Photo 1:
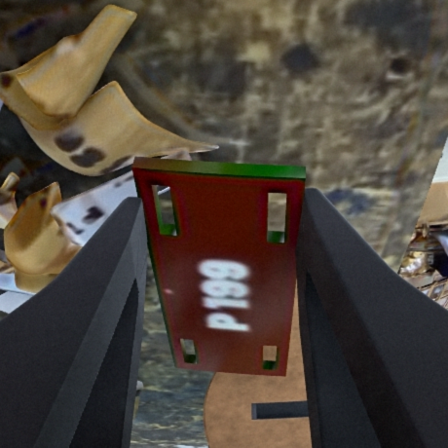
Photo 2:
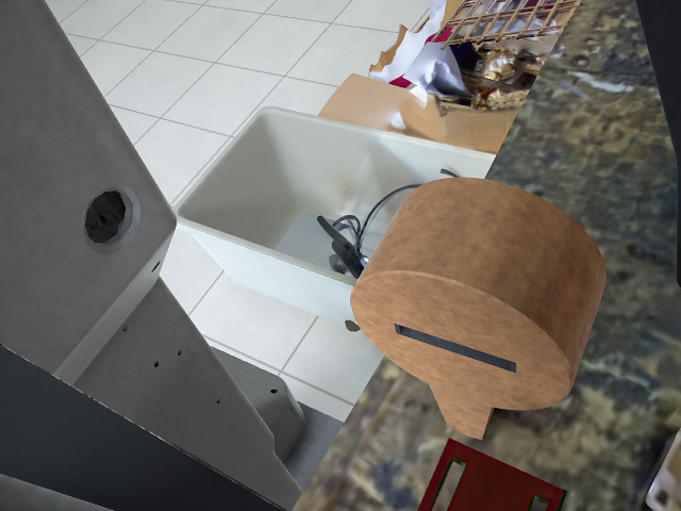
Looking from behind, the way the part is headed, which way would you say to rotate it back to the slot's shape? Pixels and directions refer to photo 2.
Counterclockwise.
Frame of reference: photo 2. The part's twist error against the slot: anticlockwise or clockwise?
The twist error is clockwise.
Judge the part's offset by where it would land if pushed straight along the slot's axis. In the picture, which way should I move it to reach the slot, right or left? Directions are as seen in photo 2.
left
